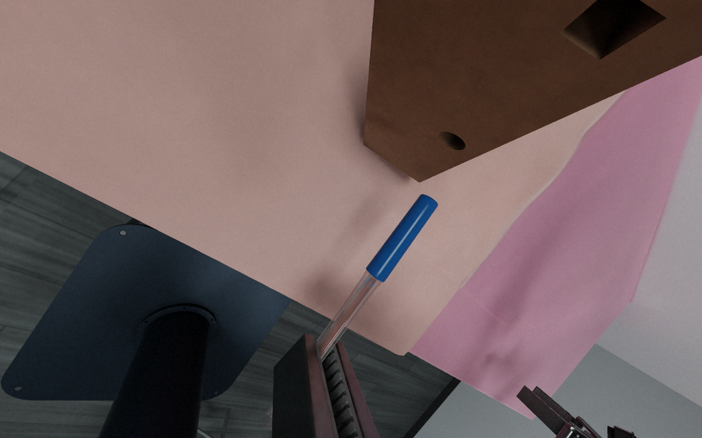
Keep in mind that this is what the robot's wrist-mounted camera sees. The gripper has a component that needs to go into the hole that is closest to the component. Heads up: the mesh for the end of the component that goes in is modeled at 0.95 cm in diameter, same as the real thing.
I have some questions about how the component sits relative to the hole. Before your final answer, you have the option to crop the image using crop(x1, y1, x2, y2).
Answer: crop(360, 100, 540, 280)
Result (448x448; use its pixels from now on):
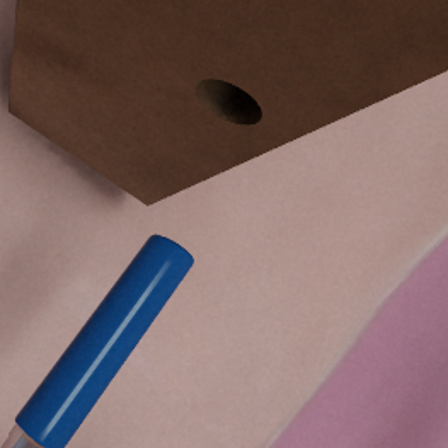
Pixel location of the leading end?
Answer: (174, 246)
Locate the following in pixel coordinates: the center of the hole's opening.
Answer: (227, 102)
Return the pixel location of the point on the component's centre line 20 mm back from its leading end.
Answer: (106, 340)
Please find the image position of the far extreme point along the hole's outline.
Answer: (219, 117)
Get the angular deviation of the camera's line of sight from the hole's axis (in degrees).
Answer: 64°
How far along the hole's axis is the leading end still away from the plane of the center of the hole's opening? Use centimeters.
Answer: 2.22 cm
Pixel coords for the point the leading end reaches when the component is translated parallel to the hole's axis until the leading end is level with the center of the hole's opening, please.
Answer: (249, 138)
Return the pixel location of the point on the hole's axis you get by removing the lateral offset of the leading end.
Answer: (147, 218)
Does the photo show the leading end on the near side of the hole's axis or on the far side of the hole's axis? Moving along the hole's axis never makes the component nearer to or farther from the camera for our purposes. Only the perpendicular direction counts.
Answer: Far side
